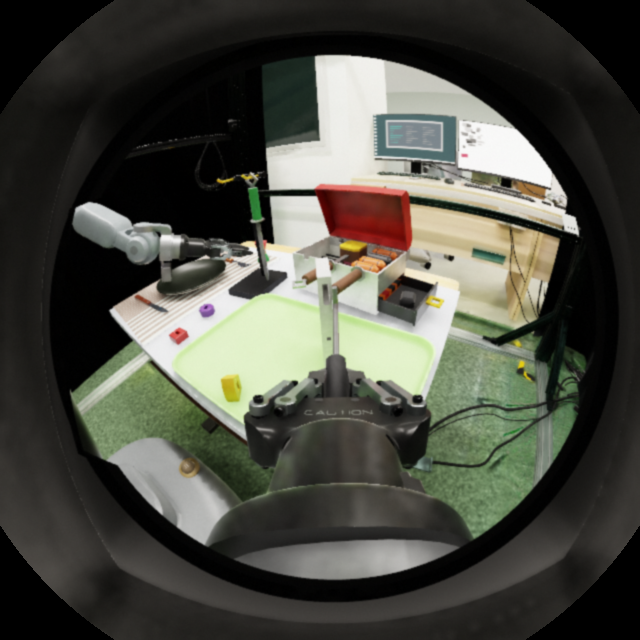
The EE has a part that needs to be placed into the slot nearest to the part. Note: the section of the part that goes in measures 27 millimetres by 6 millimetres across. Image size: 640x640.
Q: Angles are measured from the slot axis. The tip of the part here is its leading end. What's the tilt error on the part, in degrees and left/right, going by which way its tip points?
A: 5° right

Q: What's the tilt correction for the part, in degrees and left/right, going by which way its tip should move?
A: 5° left

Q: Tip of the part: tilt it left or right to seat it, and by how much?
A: Left by 5°

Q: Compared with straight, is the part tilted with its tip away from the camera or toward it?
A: It's tilted with its tip toward the camera.

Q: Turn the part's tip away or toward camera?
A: away

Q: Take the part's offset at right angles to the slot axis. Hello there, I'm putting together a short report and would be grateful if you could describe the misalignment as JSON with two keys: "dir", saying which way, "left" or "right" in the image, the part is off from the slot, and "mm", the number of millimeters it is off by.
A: {"dir": "right", "mm": 10.2}
